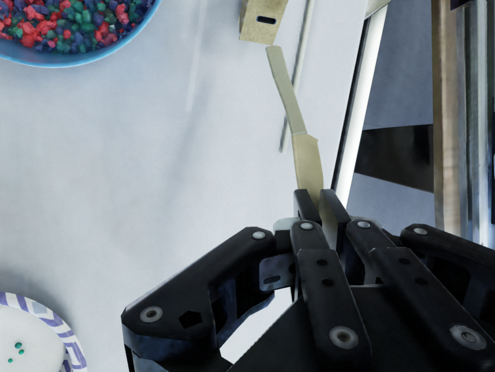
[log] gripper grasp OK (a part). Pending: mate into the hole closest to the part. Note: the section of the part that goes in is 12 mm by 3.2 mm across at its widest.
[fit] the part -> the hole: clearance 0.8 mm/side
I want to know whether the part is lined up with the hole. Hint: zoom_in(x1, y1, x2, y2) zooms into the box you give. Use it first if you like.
zoom_in(240, 0, 340, 100)
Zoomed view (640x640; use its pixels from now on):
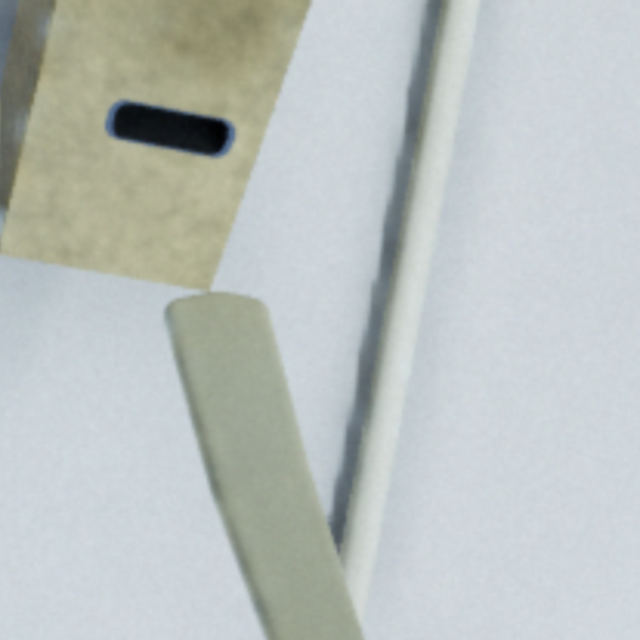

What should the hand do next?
Tilt the part's tail end 7.2 degrees left and 7.5 degrees farther from the camera, pivoting on its leading end. Turn it 8.0 degrees clockwise, as seen from its tail end. Move the part 4.3 mm left and 1.2 mm closer to the camera. Then slide it straight in.

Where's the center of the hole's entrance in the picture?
(170, 129)

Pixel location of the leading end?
(211, 299)

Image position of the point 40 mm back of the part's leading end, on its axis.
(268, 545)

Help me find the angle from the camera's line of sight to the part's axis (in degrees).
36.9 degrees

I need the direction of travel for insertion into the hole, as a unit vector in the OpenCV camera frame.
[0.01, -0.91, 0.41]

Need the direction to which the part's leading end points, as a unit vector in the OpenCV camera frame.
[-0.10, -0.84, 0.53]

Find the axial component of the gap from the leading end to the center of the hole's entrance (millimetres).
25.4 mm

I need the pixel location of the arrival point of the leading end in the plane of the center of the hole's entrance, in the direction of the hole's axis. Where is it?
(207, 135)
